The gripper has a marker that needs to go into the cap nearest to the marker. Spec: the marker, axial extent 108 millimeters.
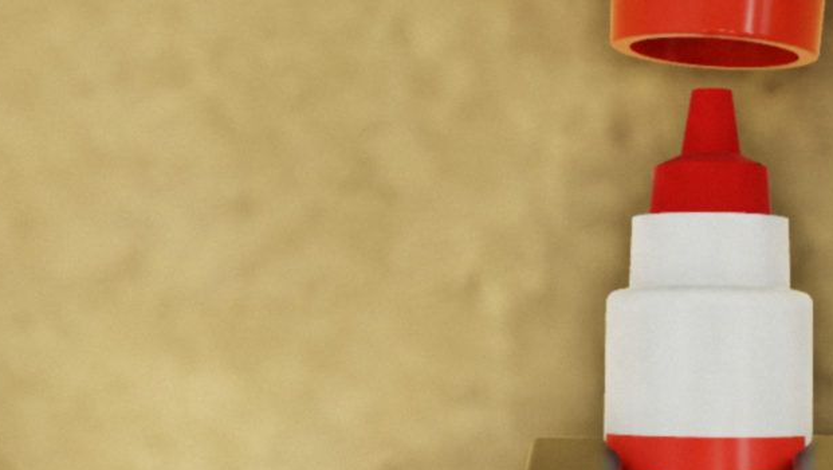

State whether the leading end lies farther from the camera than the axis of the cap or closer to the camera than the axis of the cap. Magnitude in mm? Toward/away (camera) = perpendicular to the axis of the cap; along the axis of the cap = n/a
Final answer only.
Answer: farther, 1 mm
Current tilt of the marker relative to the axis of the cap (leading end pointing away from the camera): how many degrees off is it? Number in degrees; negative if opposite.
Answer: 0.0
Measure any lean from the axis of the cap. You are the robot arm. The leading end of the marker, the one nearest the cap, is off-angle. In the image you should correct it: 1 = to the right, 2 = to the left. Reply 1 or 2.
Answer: 1
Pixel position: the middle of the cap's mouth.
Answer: (714,52)
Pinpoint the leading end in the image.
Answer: (711,90)
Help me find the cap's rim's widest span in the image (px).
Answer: 171 px
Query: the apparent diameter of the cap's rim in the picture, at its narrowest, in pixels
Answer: 29 px
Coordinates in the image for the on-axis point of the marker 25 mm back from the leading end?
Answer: (708,408)
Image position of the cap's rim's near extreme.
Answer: (715,37)
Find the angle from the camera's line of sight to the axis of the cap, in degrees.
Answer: 80.6°
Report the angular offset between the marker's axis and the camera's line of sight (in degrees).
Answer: 81.8°
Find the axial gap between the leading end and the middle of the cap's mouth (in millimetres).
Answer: 3 mm
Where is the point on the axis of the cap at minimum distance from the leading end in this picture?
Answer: (711,89)
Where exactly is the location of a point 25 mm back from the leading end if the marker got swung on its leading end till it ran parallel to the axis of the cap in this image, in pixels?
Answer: (690,408)
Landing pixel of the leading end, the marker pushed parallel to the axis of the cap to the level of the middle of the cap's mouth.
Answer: (714,53)
